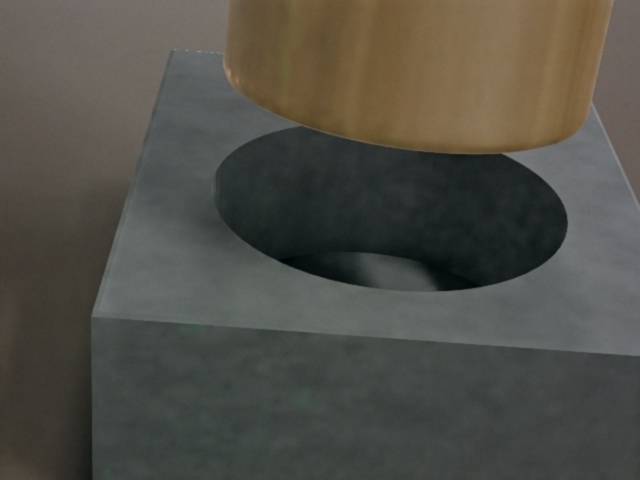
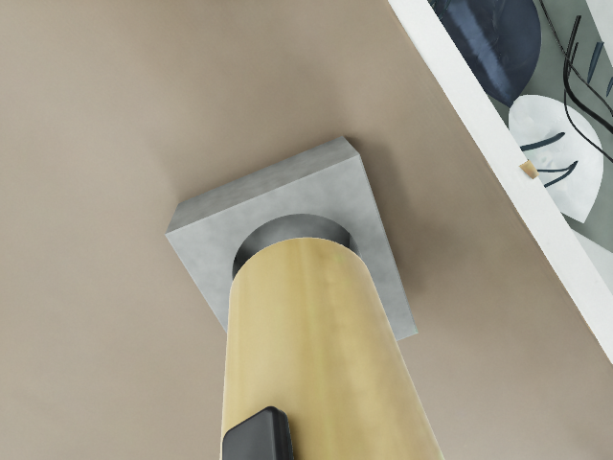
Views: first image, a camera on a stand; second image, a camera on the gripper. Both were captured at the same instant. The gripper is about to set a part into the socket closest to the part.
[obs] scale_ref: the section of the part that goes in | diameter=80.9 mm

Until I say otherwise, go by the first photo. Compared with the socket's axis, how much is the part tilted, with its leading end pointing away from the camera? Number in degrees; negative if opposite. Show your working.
Leading end at x=402, y=94
10 mm back along its center line: x=409, y=50
If it were straight, that would be at x=407, y=52
The difference has a component of 1.8 px away from the camera
At about 1.64 px/mm, that's 1.8 / 1.64 = 1.1 mm
Its tail end leans asin(1.1 / 10) = 6° that way, so its leading end points towards the camera
So: -6
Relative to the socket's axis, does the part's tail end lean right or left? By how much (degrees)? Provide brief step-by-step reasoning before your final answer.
Leading end at x=402, y=94
10 mm back along its center line: x=409, y=50
If it were straight, that would be at x=407, y=52
The difference has a component of 1.4 px right
At about 4.58 px/mm, that's 1.4 / 4.58 = 0.3 mm
Its tail end leans asin(0.3 / 10) = 2° that way, so its leading end points left
So: right, 2 degrees
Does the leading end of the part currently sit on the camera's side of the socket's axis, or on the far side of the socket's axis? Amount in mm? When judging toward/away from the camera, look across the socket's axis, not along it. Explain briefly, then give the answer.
The first photo: leading end at x=402, y=94, socket at x=389, y=196
The second photo: leading end at x=302, y=294, socket at x=298, y=274
Let g be the gap along the axis, d the offset away from the first photo's camera, and s the offset to the right in the first photo
s ≈ 0.0 mm
In the first photo it looks 22.8 mm out along the axis: 0.89 g + 0.46 d = 22.8
In the second photo it looks 11.5 mm out along the axis: 0.53 g + 0.84 d + 0.09 s = 11.5
Solving: g = 27.5 mm, d = -3.7 mm
So: camera's side, 3.7 mm
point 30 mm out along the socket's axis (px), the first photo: x=404, y=78
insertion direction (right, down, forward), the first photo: [-0.08, 0.87, 0.49]
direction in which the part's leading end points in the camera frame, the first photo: [-0.12, 0.91, 0.40]
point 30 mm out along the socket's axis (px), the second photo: x=304, y=302
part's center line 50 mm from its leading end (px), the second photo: x=313, y=365
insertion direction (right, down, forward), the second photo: [-0.12, -0.43, 0.90]
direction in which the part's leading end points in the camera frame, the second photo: [-0.12, -0.53, 0.84]
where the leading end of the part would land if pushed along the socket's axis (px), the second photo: x=297, y=269
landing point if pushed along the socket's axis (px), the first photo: x=388, y=204
